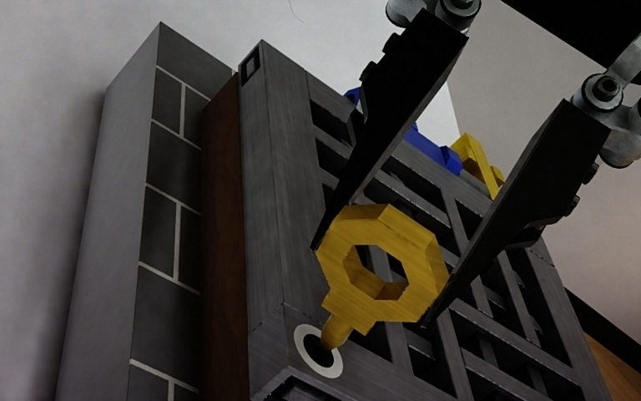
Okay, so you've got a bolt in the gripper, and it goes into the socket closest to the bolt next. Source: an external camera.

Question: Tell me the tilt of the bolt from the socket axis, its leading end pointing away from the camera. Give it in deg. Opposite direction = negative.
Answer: 23

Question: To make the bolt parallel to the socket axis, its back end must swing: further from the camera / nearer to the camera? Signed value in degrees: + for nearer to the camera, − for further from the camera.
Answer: -23
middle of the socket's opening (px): (318, 350)
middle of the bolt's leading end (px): (327, 343)
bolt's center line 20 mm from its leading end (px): (359, 296)
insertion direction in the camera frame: [-0.65, 0.63, 0.42]
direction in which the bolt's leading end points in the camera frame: [-0.34, 0.62, 0.71]
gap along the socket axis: 3 mm
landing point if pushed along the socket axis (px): (319, 350)
